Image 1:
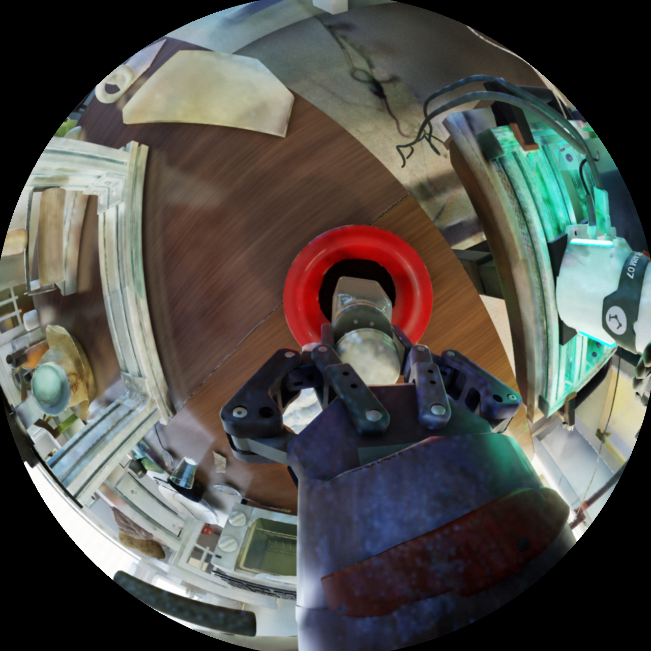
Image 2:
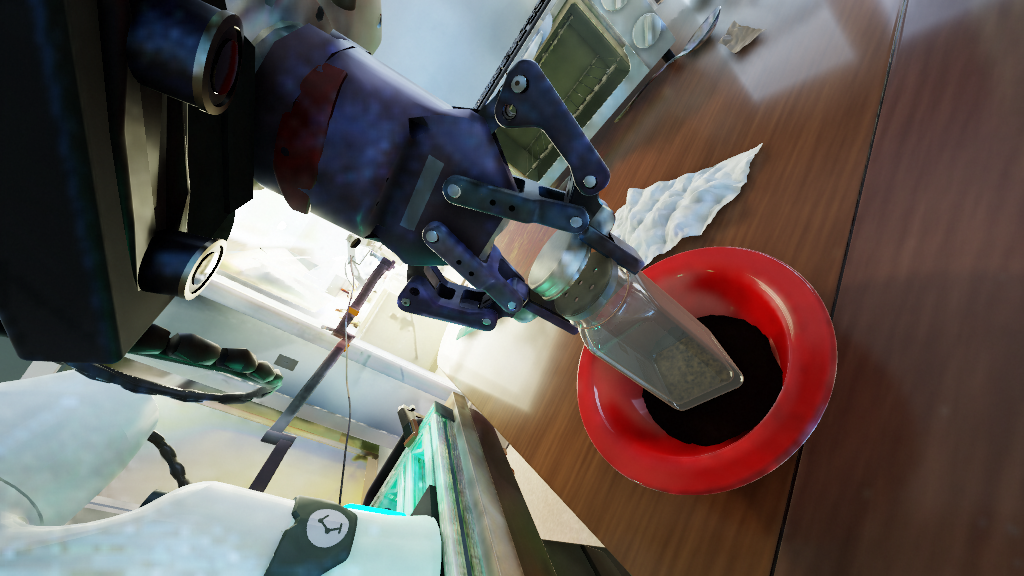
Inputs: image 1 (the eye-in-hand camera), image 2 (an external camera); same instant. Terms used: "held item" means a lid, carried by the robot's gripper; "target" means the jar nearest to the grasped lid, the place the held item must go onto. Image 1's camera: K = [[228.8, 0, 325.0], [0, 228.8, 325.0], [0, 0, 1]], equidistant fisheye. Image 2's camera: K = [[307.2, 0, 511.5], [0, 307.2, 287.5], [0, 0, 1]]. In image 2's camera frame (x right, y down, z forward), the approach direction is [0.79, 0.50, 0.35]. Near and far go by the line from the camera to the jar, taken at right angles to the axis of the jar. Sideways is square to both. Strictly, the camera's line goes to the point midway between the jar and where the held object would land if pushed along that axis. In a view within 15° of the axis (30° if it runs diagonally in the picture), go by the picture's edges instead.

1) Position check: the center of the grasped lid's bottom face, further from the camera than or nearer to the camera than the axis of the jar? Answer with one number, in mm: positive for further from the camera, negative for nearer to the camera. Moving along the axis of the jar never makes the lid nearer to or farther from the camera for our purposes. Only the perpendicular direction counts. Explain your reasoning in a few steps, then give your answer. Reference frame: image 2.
Image 2: leading end at (565, 267), jar at (580, 282)
Image 1: leading end at (365, 360), jar at (362, 337)
Let g be the gap along the axis, d the offset away from image 2's camera, and s the offset downward in image 2
s ≈ -2.2 mm
In image 2 it looks 11.6 mm out along the axis: 0.87 g + 0.5 d = 11.6
In image 1 it looks 15.6 mm out along the axis: 0.37 g + 0.93 d - 0.08 s = 15.6
Solving: g = 4.9 mm, d = 14.6 mm
Final answer: 14.6
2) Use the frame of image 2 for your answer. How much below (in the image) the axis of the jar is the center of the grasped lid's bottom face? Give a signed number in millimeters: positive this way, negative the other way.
-2.2
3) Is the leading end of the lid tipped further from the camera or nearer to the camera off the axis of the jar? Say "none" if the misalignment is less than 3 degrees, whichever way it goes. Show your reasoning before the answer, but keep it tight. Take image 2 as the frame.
If it were straight, the lid would be seen about 64° from end-on
It's seen about 71° from end-on
Its rear end leans 71 - 64 = 7° further from the camera, so its leading end points nearer to the camera
Final answer: nearer
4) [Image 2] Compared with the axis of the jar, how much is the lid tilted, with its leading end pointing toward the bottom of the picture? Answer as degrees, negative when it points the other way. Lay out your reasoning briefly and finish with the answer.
Leading end at (565, 267)
10 mm back along its center line: (551, 258)
If it were straight, that would be at (552, 257)
The difference has a component of 1.0 px toward the bottom of the picture
At about 1.8 px/mm, that's 1.0 / 1.8 = 0.6 mm
Its rear end leans asin(0.6 / 10) = 3° that way, so its leading end points toward the top of the picture
Final answer: -3
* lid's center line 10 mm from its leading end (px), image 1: (368, 369)
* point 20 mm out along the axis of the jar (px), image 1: (365, 349)
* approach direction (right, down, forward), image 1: [0.08, -0.31, 0.95]
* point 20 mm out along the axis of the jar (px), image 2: (551, 262)
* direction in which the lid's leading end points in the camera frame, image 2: [0.84, 0.49, 0.22]
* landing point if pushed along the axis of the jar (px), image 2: (571, 271)
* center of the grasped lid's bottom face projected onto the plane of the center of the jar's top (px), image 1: (365, 357)
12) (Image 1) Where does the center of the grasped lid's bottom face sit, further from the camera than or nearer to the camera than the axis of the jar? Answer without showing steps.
further
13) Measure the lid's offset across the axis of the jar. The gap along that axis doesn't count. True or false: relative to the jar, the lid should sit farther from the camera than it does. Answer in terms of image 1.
False
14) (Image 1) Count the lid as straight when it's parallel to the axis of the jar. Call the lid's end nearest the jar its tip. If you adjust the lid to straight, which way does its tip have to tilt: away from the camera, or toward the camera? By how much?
Away from the camera, 7 degrees
